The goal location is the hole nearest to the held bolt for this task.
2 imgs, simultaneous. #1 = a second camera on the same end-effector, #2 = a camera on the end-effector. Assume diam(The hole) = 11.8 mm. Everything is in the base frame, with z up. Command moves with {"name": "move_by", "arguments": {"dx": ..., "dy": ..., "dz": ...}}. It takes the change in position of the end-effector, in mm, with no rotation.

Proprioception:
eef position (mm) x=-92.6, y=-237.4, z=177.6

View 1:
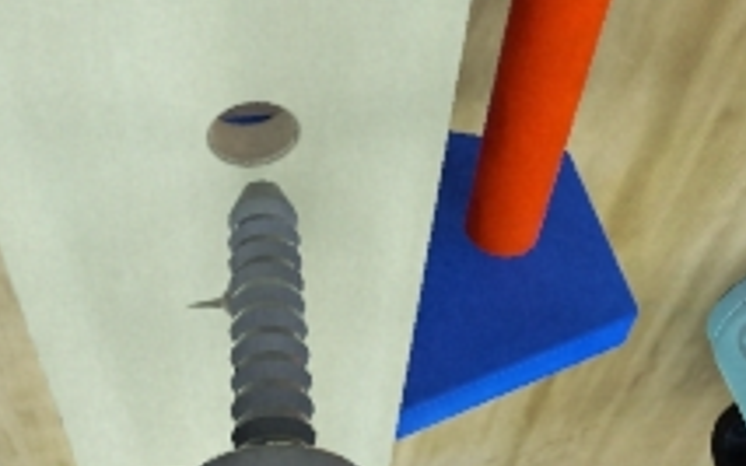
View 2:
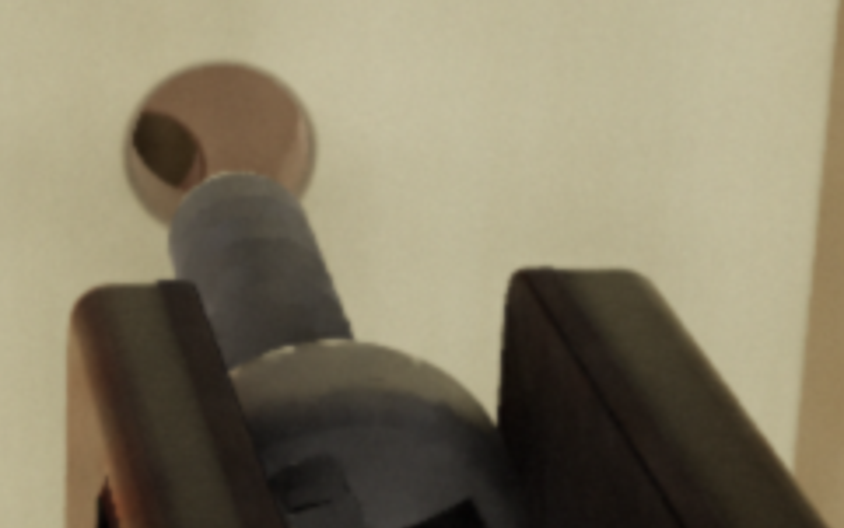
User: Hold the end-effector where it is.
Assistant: {"name": "move_by", "arguments": {"dx": 0.0, "dy": 0.0, "dz": 0.0}}
